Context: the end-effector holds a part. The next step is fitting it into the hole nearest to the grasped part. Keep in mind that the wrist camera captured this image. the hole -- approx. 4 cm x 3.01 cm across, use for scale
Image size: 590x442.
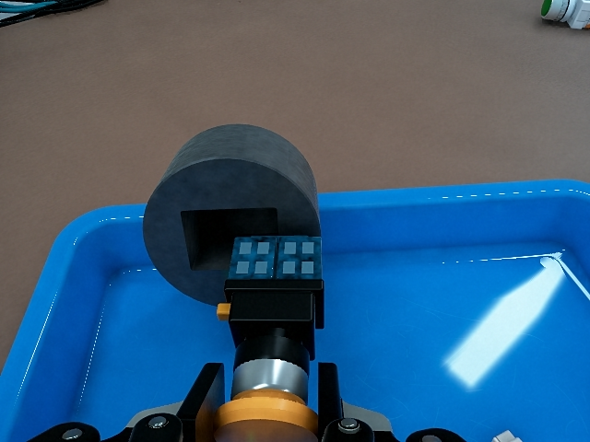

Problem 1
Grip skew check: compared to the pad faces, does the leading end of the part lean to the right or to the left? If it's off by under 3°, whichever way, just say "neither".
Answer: neither

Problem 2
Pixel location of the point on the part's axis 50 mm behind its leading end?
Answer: (272, 356)

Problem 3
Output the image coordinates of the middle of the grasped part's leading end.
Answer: (280, 247)

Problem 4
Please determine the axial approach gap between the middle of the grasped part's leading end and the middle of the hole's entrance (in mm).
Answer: 3.1 mm

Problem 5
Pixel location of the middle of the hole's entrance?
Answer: (232, 240)

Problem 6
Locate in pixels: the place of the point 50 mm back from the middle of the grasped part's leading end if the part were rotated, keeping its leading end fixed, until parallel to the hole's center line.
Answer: (276, 329)

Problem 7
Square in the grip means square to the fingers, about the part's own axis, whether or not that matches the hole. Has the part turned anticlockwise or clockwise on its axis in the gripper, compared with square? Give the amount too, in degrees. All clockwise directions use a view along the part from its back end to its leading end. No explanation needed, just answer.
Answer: anticlockwise, 0.9°

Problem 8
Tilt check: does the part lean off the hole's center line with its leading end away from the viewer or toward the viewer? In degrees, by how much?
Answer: toward, 16.8°

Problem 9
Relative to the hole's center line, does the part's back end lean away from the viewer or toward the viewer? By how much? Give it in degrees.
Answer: away, 16.8°

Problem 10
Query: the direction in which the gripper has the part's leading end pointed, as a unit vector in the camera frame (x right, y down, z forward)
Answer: [0.04, -0.72, 0.69]

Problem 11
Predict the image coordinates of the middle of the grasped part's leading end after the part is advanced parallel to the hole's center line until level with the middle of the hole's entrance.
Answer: (280, 243)

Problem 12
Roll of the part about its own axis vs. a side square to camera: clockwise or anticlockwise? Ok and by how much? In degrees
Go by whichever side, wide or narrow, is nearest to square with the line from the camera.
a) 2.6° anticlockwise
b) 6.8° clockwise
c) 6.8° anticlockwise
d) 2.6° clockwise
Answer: c
